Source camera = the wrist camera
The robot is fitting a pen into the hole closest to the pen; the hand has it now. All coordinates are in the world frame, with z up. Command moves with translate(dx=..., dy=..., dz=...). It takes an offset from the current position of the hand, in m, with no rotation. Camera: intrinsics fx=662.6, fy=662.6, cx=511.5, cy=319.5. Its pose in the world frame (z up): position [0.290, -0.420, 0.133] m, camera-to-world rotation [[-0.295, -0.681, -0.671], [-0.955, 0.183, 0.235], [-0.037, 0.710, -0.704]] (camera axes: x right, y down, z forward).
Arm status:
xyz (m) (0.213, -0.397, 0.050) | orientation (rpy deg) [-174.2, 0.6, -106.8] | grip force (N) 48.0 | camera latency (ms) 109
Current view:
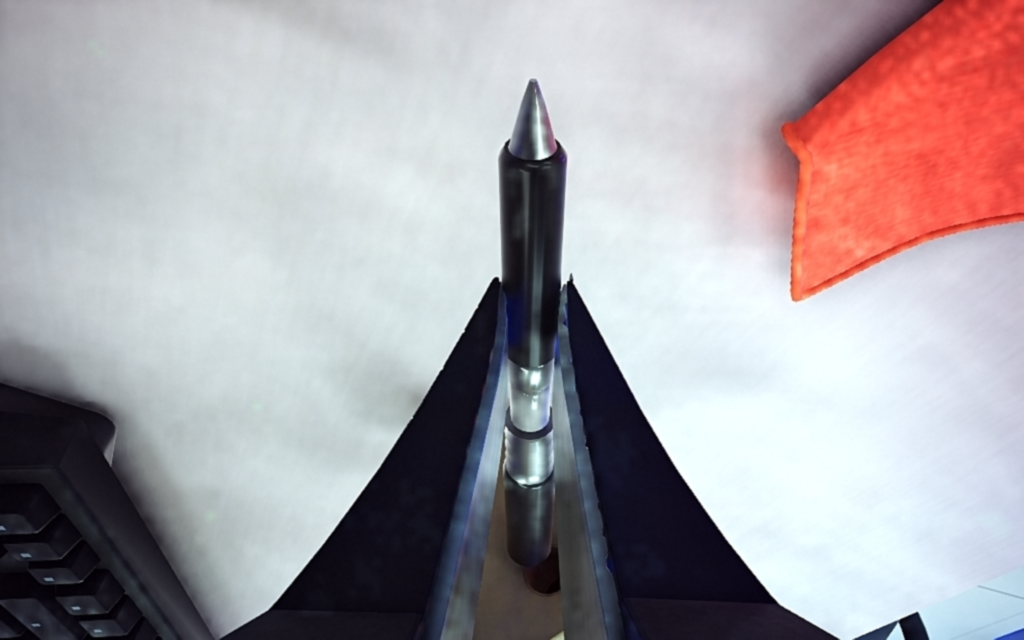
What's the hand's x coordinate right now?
0.213 m
